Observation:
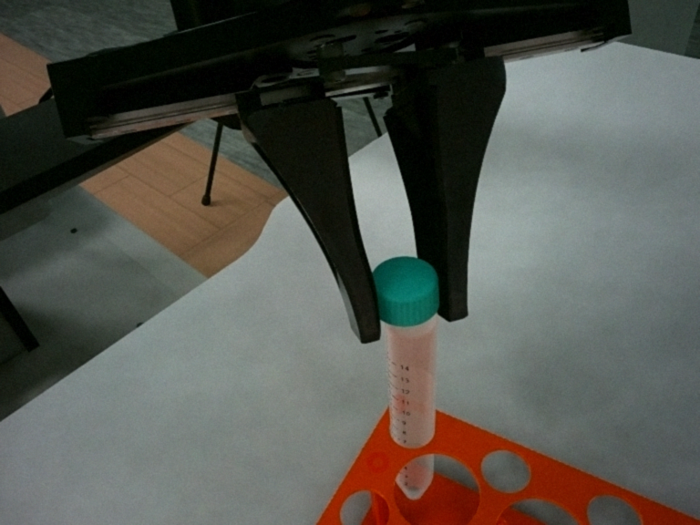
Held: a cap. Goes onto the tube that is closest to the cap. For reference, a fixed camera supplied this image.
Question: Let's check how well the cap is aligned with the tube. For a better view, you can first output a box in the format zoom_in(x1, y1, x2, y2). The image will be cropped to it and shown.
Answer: zoom_in(340, 260, 480, 400)
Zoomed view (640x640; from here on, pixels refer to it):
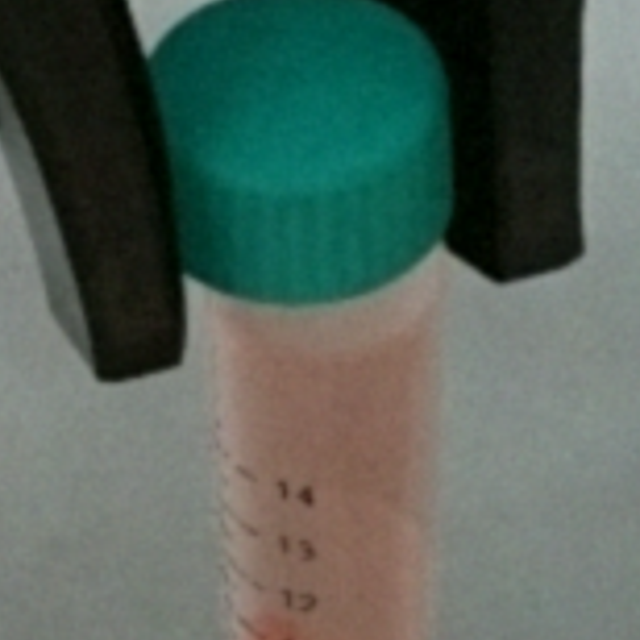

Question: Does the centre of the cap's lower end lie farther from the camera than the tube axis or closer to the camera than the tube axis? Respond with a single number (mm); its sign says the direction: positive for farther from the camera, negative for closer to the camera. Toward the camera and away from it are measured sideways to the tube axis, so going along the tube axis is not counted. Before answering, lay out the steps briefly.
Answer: Lower end at (295, 193), tube at (323, 267)
Gap along the axis ≈ 2.8 mm
Pushed straight on, it lands at (296, 221)
Its miss has a component of 45.6 px farther from the camera
Scale that way ≈ 10.78 px/mm
Offset = 45.6 / 10.78 = 4.2 mm
So: 4.2
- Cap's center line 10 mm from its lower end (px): (292, 84)
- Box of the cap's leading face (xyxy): [139, 87, 453, 308]
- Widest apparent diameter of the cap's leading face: 314 px
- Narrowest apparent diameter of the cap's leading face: 220 px
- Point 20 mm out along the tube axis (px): (318, 48)
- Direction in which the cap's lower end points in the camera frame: [0.08, 0.75, 0.65]
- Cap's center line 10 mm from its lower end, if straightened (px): (291, 85)
